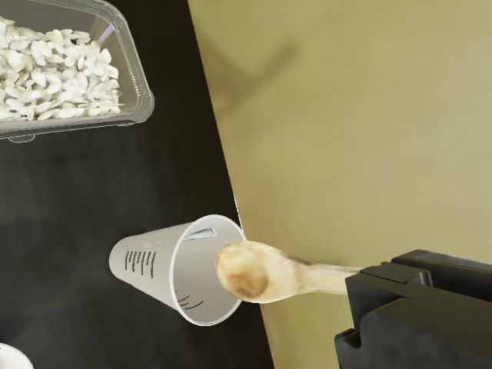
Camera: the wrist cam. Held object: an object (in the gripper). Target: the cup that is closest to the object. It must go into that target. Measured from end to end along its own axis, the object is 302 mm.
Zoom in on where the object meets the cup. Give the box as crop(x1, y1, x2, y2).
crop(120, 69, 420, 369)
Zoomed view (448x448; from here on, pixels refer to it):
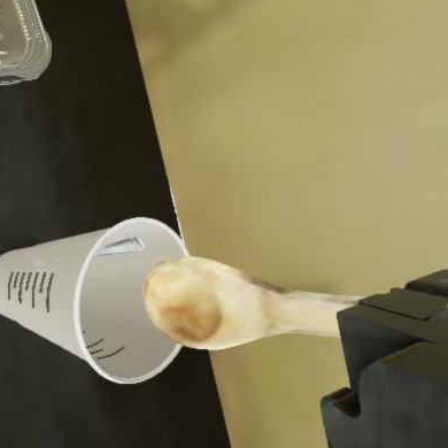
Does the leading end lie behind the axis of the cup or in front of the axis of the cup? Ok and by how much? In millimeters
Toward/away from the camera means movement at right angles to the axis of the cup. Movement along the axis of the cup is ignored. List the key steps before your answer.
Leading end at [147, 299], cup at [144, 296]
Gap along the axis ≈ 11.2 mm
Pushed straight in, it lands at [135, 297]
Its miss has a component of 9.3 px toward the viewer
Scale that way ≈ 1.22 px/mm
Offset = 9.3 / 1.22 = 7.6 mm
So: in front, 7.6 mm
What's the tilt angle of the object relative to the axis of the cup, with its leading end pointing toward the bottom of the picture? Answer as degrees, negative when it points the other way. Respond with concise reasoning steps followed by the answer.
Leading end at [147, 299]
50 mm back along its center line: [203, 306]
If it were straight, that would be at [214, 307]
The difference has a component of 0.0 px toward the top of the picture
At about 2.11 px/mm, that's 0.0 / 2.11 = 0.0 mm
Its back end leans asin(0.0 / 50) = 0° that way
So: 0
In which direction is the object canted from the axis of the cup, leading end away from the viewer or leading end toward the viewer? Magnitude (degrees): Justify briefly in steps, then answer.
Leading end at [147, 299]
50 mm back along its center line: [203, 306]
If it were straight, that would be at [214, 307]
The difference has a component of 9.8 px toward the viewer
At about 1.25 px/mm, that's 9.8 / 1.25 = 7.8 mm
Its back end leans asin(7.8 / 50) = 9° that way, so its leading end points away from the viewer
So: away, 9°
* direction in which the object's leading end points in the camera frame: [-0.63, 0.17, 0.76]
